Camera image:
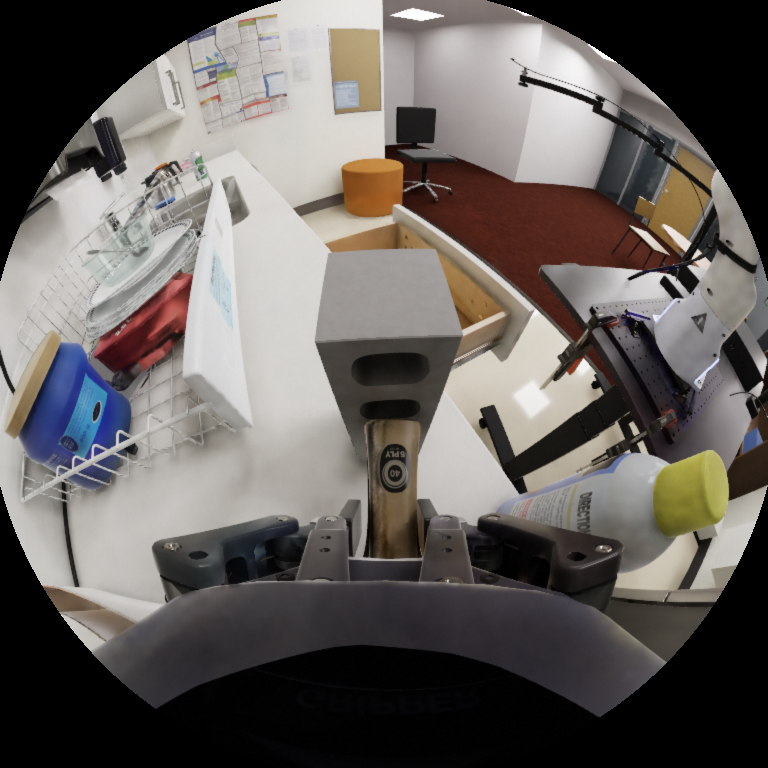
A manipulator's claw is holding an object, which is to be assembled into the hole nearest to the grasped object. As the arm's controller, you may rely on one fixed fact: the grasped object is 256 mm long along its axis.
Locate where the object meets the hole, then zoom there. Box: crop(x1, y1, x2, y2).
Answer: crop(240, 350, 500, 610)
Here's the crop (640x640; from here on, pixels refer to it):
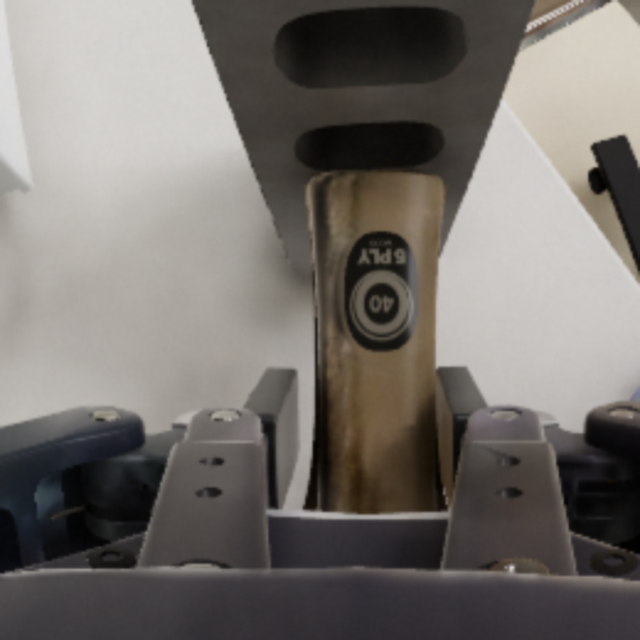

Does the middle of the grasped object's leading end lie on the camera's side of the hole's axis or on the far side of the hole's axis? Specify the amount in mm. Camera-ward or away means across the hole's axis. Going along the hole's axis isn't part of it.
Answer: 11.1 mm to the far side

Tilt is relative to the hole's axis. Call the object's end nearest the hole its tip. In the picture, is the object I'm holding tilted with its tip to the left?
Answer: No

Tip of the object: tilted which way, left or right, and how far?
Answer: 4° to the right

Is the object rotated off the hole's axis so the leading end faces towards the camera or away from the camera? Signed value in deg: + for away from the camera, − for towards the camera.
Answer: 0

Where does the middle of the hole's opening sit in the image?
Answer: [369, 148]

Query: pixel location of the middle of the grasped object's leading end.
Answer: [375, 185]

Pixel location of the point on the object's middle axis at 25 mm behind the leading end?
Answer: [374, 287]

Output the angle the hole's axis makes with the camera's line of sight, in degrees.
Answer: 66

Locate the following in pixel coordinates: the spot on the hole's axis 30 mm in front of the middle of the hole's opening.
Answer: [377, 277]

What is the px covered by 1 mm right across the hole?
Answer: 4.4

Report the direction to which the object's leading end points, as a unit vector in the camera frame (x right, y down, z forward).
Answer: [0.02, -0.87, 0.50]

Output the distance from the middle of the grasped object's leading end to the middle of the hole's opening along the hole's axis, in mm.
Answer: 4.8

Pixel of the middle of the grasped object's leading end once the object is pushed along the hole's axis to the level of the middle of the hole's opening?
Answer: [374, 167]
